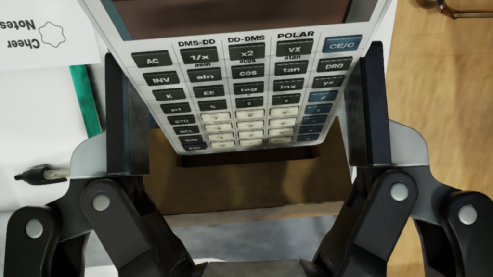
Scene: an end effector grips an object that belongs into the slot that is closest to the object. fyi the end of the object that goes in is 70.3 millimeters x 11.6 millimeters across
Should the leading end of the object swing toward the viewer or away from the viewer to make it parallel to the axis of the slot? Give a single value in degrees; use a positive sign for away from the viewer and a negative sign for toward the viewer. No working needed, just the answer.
-4.6

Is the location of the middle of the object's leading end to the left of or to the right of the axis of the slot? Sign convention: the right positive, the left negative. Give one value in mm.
0.8

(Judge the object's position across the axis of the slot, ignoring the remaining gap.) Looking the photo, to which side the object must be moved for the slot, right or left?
Left

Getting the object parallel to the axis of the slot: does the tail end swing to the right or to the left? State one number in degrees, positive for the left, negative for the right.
-1.6

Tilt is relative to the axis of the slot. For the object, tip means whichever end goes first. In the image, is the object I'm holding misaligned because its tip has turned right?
Yes

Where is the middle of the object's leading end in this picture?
(249,140)

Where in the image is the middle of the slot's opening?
(247,149)

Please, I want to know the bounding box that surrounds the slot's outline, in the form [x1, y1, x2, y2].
[176, 130, 320, 168]

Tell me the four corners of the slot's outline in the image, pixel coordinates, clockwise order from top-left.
(176,140), (316,130), (320,157), (176,168)

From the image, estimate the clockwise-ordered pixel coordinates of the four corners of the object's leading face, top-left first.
(180,135), (316,124), (319,144), (181,156)

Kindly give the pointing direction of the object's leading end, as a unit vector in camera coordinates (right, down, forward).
[0.03, 0.35, 0.94]

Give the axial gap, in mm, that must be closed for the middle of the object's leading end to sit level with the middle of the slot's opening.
12.1 mm

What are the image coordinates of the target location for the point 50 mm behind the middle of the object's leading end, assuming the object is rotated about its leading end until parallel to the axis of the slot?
(250,84)

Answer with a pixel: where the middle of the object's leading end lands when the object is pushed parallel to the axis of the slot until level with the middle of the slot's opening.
(249,149)
